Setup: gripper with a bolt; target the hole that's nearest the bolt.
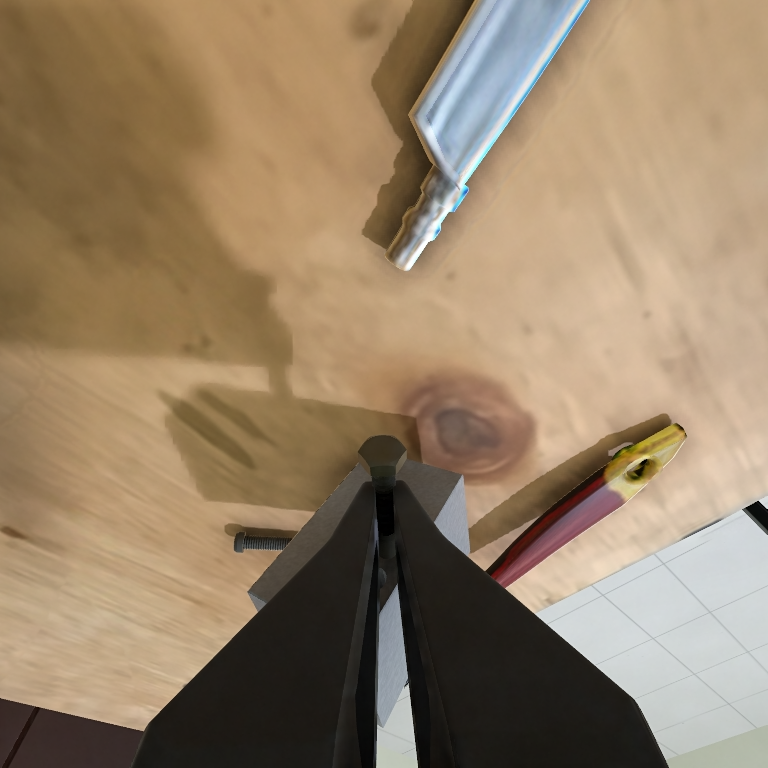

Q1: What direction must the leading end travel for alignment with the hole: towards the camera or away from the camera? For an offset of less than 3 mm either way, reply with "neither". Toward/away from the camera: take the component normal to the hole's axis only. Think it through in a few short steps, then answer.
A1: Leading end at (387, 550), hole at (372, 579)
Gap along the axis ≈ 2.6 mm
Pushed straight in, it lands at (388, 556)
Its miss has a component of 16.7 px away from the camera
Scale that way ≈ 3.04 px/mm
Offset = 16.7 / 3.04 = 5.5 mm
So: Towards

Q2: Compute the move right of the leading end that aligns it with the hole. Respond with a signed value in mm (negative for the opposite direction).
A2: -6.1

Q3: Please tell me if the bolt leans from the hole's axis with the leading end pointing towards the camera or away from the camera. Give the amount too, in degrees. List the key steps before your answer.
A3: Leading end at (387, 550)
30 mm back along its center line: (383, 480)
If it were straight, that would be at (368, 474)
The difference has a component of 9.6 px towards the camera
At about 2.79 px/mm, that's 9.6 / 2.79 = 3.4 mm
Its back end leans asin(3.4 / 30) = 7° that way, so its leading end points away from the camera
So: Away, 7°

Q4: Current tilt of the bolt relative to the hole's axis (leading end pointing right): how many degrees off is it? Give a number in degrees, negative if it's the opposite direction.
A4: -6

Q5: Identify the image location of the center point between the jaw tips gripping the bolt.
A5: (384, 498)

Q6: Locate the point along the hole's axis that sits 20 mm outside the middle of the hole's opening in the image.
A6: (358, 531)

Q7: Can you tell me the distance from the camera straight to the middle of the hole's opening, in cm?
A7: 13.4 cm

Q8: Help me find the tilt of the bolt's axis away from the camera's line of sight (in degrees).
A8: 33°

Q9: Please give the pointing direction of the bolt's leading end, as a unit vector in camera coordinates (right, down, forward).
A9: [0.03, 0.80, 0.60]

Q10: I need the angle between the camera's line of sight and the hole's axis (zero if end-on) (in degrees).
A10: 36°

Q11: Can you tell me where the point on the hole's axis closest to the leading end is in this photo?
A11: (370, 573)
